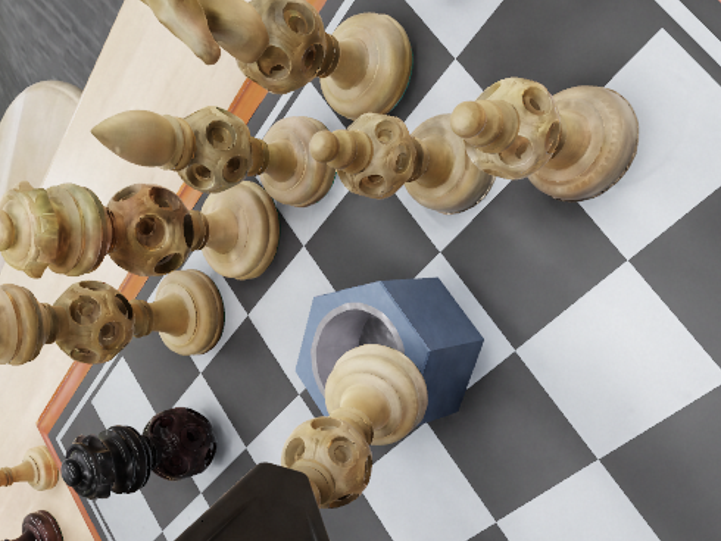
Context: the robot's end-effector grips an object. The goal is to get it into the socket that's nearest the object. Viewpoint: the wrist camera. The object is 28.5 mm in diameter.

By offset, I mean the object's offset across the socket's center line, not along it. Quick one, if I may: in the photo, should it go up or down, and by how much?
Up, 9.8 mm
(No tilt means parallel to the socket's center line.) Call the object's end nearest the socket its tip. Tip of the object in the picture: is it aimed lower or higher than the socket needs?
higher
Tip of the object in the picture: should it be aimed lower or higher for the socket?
lower
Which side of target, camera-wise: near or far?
Near.
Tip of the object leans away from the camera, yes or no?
Yes
